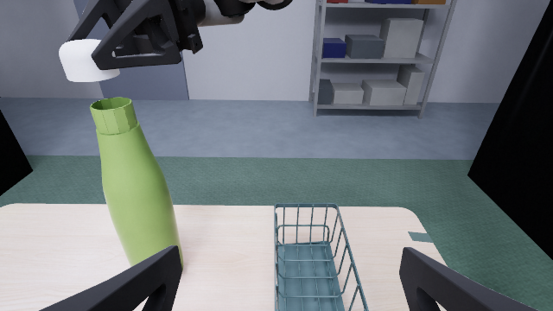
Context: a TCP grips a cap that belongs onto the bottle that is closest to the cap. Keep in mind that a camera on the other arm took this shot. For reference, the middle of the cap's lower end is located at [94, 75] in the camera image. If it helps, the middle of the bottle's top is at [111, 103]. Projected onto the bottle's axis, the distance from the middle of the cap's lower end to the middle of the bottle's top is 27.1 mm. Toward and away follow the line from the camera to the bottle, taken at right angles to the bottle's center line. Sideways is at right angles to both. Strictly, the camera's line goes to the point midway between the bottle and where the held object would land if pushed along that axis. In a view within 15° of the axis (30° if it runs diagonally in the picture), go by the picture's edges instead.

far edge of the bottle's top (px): [109, 97]
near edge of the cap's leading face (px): [96, 81]
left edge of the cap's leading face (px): [67, 78]
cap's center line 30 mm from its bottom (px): [83, 41]
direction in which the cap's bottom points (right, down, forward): [-0.01, 0.86, 0.51]
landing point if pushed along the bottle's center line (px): [103, 102]
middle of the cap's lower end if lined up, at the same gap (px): [102, 76]
